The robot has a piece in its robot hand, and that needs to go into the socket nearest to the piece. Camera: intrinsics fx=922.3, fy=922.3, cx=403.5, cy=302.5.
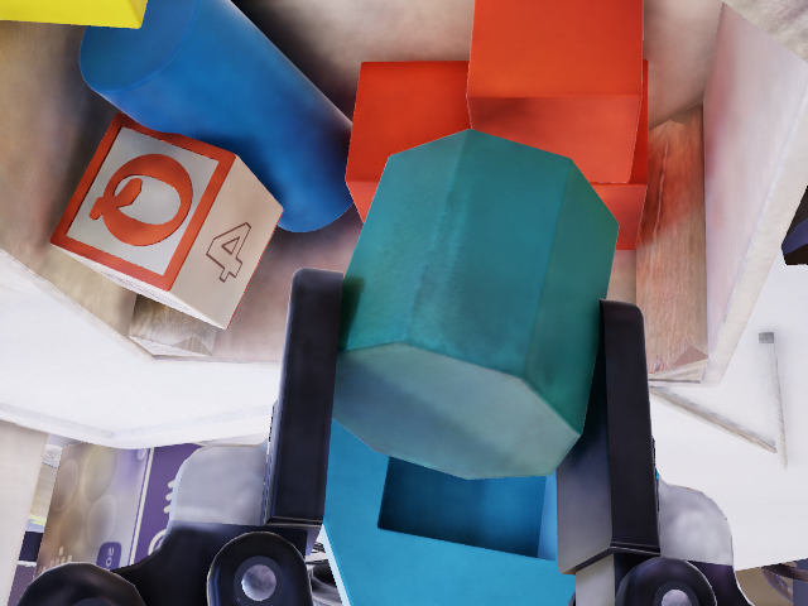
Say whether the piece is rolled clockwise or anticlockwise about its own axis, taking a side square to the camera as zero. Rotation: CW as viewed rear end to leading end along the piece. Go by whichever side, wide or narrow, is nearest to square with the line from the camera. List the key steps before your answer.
Across its leading end, its midline runs from [395, 351] to [500, 382]
Square to the camera, that would run from [397, 347] to [499, 385]
So it's rolled about 4° anticlockwise
Answer: Anticlockwise

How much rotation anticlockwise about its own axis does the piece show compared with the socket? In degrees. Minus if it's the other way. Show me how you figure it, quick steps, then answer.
Across its leading end, its midline runs from [395, 351] to [500, 382]
Matched to the socket, that would run from [394, 356] to [501, 377]
So it's rolled about 7° clockwise
Answer: -7

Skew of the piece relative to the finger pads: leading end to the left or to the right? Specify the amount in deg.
Right, 4°

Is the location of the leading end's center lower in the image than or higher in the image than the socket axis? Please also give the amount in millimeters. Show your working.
Leading end at [447, 366], socket at [479, 455]
Gap along the axis ≈ 69.4 mm
Pushed straight in, it lands at [411, 446]
Its miss has a component of 7.9 px toward the top of the picture
Scale that way ≈ 4.03 px/mm
Offset = 7.9 / 4.03 = 2.0 mm
Answer: Higher, 2.0 mm

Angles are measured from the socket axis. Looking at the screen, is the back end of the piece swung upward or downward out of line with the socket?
upward

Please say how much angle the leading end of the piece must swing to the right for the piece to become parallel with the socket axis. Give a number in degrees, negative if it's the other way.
3

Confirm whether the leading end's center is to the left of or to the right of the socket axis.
Left

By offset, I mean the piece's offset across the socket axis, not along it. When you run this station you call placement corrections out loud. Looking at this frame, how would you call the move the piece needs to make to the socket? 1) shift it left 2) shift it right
2

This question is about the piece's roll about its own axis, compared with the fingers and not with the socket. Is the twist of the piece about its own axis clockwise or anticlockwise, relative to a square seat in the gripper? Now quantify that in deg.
Clockwise, 14°

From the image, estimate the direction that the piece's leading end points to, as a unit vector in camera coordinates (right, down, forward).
[-0.13, 0.51, 0.85]

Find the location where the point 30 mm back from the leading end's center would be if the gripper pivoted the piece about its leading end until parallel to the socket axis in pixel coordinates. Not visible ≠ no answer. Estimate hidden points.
[474, 308]

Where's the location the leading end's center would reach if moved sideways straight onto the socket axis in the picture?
[541, 379]
